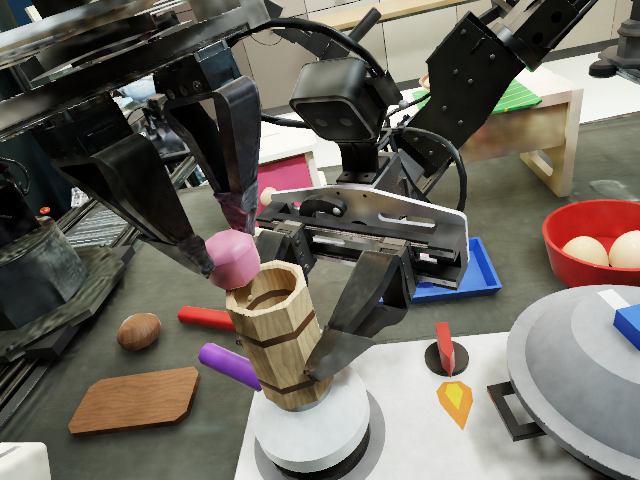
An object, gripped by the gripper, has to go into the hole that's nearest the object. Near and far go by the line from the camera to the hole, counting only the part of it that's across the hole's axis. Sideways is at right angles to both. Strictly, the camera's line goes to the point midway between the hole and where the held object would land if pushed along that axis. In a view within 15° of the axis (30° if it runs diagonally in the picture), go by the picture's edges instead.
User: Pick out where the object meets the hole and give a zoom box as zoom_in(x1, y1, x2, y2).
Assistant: zoom_in(130, 180, 340, 390)
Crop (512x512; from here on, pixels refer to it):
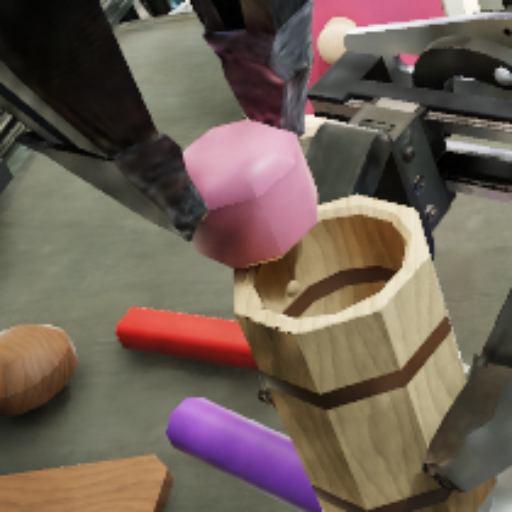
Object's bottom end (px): (265, 235)
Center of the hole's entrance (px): (329, 259)
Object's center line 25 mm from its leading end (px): (226, 148)
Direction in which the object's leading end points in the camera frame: [0.21, 0.78, 0.59]
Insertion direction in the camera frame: [0.21, 0.82, 0.53]
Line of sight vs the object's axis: 53°
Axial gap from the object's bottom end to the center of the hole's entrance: 2 mm
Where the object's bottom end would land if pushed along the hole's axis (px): (267, 242)
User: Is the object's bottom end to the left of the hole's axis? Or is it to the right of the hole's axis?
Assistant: Left
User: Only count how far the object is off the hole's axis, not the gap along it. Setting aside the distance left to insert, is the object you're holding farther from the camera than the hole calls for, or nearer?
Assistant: Farther
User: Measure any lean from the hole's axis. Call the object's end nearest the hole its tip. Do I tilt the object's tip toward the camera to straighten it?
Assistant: Yes.
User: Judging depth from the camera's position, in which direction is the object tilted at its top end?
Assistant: Toward the camera's position
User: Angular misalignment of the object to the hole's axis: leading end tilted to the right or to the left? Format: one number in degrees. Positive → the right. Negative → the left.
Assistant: +1
